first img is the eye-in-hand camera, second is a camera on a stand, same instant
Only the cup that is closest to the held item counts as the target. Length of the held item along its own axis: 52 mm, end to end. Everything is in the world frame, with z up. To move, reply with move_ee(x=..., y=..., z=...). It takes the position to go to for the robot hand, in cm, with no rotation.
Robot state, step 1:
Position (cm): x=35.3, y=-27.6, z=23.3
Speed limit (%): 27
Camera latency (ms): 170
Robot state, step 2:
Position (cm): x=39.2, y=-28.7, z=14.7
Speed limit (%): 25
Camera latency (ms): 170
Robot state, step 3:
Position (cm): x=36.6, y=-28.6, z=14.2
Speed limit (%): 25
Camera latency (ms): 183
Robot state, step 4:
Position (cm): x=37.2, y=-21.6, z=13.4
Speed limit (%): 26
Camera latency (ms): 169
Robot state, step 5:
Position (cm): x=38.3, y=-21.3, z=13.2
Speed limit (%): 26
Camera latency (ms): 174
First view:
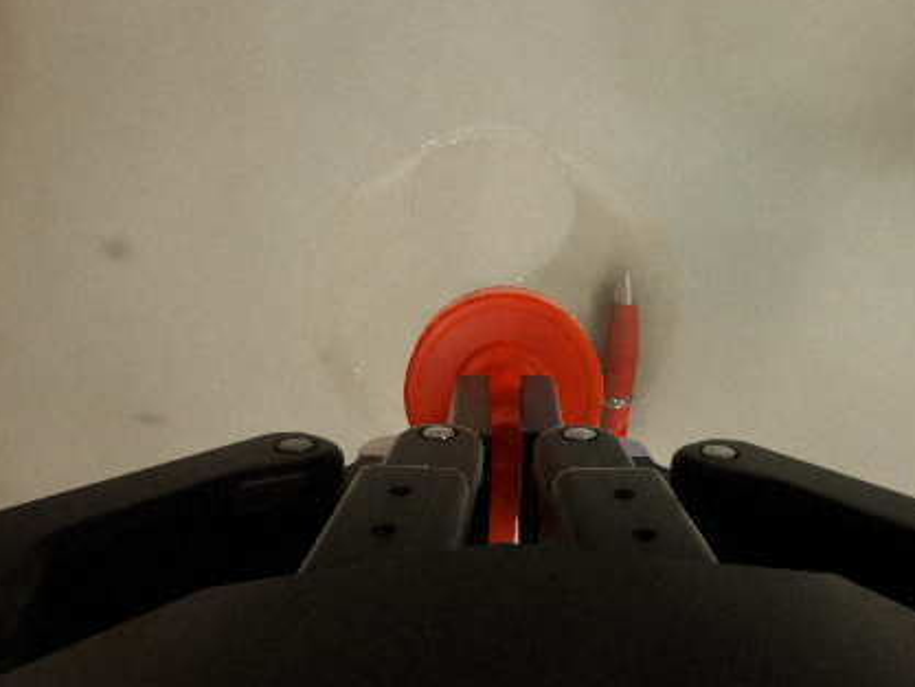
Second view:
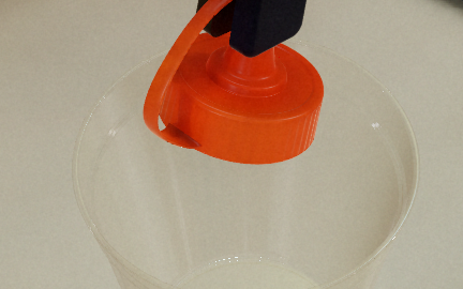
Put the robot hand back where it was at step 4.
move_ee(x=37.2, y=-21.6, z=13.4)
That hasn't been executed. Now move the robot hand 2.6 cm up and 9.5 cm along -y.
move_ee(x=38.3, y=-30.8, z=15.8)
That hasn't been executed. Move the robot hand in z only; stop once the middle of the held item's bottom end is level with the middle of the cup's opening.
move_ee(x=38.3, y=-21.3, z=10.9)
